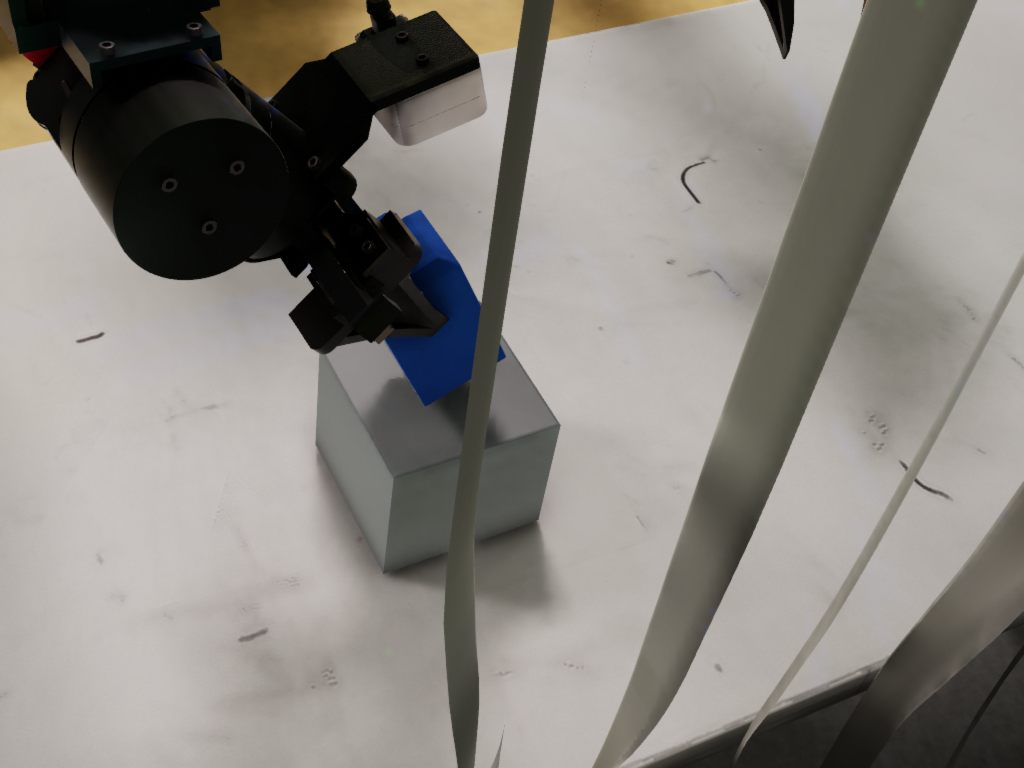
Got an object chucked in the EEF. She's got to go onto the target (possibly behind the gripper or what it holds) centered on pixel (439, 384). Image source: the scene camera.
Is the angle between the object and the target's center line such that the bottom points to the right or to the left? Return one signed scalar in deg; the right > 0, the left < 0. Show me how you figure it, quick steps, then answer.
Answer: Bottom at (446, 353)
10 mm back along its center line: (440, 341)
If it were straight, that would be at (448, 339)
The difference has a component of 8.4 px to the left
At about 2.08 px/mm, that's 8.4 / 2.08 = 4.0 mm
Its top leans asin(4.0 / 10) = 24° that way, so its bottom points to the right
=> 24
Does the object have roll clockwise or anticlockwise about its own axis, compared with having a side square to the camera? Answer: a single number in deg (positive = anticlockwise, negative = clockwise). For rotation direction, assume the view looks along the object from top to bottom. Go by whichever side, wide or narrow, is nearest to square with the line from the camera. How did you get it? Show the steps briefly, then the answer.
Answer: Across its bottom, its midline runs from (406, 378) to (487, 328)
Square to the camera, that would run from (405, 376) to (488, 330)
So it's rolled about 4° anticlockwise
=> 4
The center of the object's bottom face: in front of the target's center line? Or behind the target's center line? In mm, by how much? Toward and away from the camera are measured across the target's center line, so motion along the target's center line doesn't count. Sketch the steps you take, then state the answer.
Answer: Bottom at (446, 353), target at (439, 384)
Gap along the axis ≈ 23.5 mm
Pushed straight on, it lands at (442, 385)
Its miss has a component of 0.5 px toward the viewer
Scale that way ≈ 1.51 px/mm
Offset = 0.5 / 1.51 = 0.3 mm
=> in front, 0.3 mm
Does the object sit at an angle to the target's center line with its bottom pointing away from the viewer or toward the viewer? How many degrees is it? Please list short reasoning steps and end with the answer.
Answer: Bottom at (446, 353)
10 mm back along its center line: (440, 341)
If it were straight, that would be at (448, 339)
The difference has a component of 1.5 px toward the viewer
At about 1.53 px/mm, that's 1.5 / 1.53 = 1.0 mm
Its top leans asin(1.0 / 10) = 6° that way, so its bottom points away from the viewer
=> away, 6 degrees
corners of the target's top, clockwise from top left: (318, 344), (480, 299), (561, 424), (393, 478)
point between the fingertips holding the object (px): (413, 299)
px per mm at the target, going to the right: 2.0
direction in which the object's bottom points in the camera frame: [0.29, 0.57, 0.76]
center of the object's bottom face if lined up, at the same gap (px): (443, 352)
